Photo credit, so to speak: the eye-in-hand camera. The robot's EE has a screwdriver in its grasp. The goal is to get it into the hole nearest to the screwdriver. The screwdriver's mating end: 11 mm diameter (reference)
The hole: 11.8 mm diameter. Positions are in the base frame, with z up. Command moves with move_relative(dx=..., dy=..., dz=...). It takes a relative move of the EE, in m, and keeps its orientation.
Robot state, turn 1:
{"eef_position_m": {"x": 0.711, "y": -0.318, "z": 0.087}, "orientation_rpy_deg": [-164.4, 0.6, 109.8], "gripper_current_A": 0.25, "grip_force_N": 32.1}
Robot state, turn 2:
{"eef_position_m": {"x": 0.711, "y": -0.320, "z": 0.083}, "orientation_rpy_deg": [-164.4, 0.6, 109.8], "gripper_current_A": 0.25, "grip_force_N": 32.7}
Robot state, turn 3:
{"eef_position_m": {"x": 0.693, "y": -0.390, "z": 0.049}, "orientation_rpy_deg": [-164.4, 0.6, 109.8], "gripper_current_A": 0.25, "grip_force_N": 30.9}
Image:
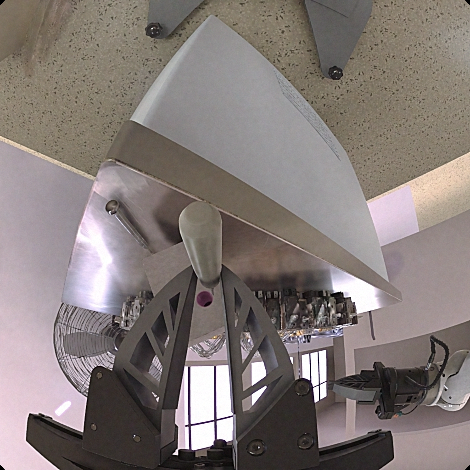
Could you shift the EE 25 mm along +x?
move_relative(dx=0.025, dy=0.000, dz=0.000)
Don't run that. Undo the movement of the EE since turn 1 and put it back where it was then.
move_relative(dx=0.018, dy=0.072, dz=0.038)
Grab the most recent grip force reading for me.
30.9 N
